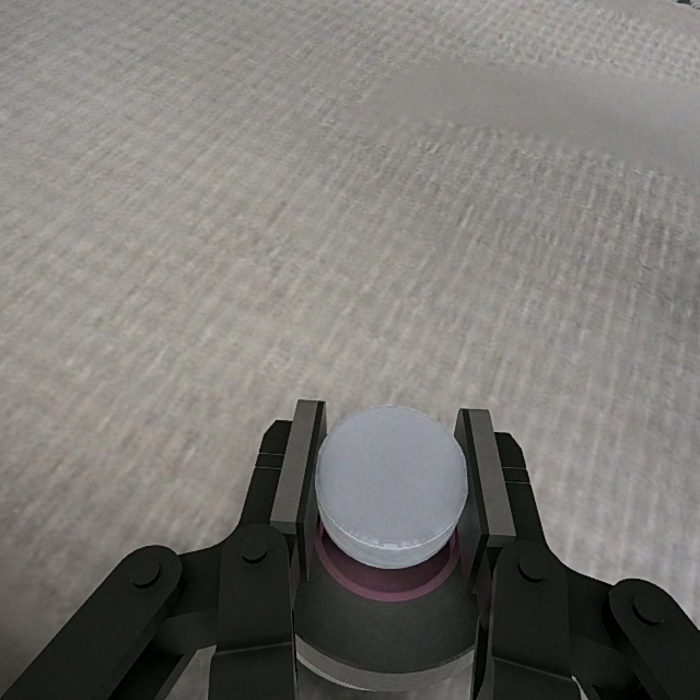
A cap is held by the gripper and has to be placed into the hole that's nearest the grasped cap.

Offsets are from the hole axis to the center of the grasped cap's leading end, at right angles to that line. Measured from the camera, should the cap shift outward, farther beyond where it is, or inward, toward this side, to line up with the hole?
Outward
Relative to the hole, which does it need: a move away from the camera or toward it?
away
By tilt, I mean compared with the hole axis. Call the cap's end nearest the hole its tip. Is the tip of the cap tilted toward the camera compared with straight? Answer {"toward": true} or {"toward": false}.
{"toward": false}
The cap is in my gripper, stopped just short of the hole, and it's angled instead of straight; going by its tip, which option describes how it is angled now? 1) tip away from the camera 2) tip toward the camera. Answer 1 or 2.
1
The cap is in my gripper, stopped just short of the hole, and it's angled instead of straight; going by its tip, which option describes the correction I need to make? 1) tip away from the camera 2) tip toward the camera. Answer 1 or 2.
2
